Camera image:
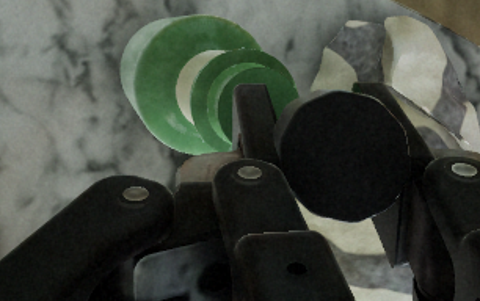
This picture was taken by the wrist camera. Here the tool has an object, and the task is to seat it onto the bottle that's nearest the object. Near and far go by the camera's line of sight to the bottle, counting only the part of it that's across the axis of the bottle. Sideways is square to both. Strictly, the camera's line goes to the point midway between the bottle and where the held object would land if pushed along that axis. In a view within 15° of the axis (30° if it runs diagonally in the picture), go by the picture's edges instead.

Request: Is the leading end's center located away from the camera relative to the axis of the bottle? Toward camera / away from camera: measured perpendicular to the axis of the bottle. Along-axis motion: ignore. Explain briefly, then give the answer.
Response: Leading end at (328, 148), bottle at (259, 110)
Gap along the axis ≈ 32.8 mm
Pushed straight on, it lands at (283, 126)
Its miss has a component of 28.2 px away from the camera
Scale that way ≈ 4.2 px/mm
Offset = 28.2 / 4.2 = 6.7 mm
Final answer: Yes

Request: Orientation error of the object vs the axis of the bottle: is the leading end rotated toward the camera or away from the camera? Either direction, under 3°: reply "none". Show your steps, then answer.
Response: Leading end at (328, 148)
10 mm back along its center line: (339, 154)
If it were straight, that would be at (347, 157)
The difference has a component of 8.0 px toward the camera
At about 5.48 px/mm, that's 8.0 / 5.48 = 1.5 mm
Its back end leans asin(1.5 / 10) = 9° that way, so its leading end points away from the camera
Final answer: Away
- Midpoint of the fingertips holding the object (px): (306, 122)
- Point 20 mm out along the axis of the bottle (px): (282, 120)
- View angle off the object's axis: 12°
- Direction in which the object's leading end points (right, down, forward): [0.01, 0.11, 0.99]
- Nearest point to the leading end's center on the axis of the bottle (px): (300, 128)
